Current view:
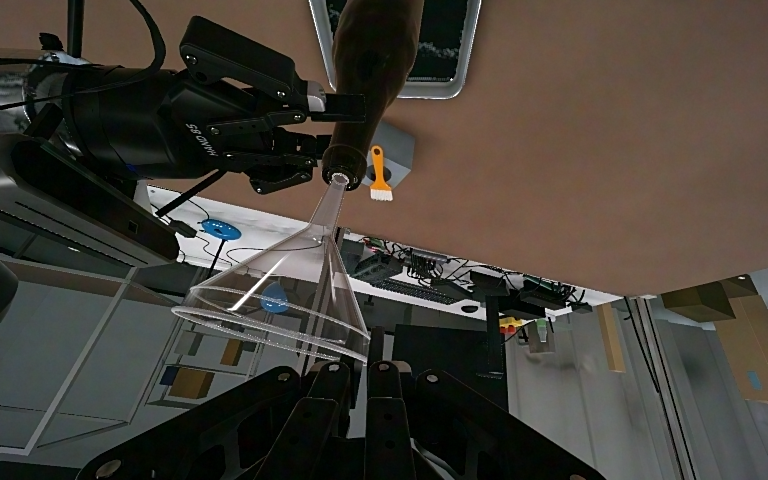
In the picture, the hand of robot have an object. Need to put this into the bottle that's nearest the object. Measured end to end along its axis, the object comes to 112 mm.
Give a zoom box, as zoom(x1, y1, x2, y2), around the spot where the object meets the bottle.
zoom(290, 150, 390, 250)
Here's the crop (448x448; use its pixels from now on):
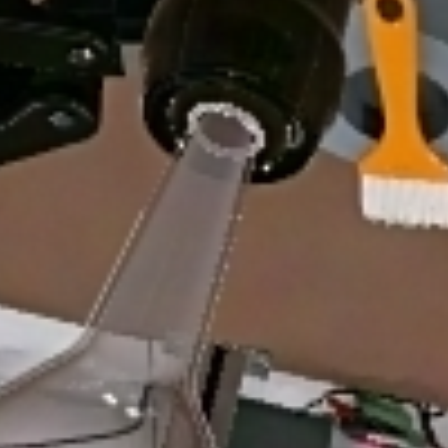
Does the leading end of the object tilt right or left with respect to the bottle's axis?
right
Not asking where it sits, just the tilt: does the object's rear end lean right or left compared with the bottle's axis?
left
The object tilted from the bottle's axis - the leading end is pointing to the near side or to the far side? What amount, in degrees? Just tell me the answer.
0 degrees
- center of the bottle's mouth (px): (228,130)
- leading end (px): (227,127)
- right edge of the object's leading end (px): (264,141)
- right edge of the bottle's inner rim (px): (289,149)
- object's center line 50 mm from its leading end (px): (120,401)
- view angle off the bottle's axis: 53 degrees
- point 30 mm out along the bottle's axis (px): (186,289)
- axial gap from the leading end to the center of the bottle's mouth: 1.7 mm
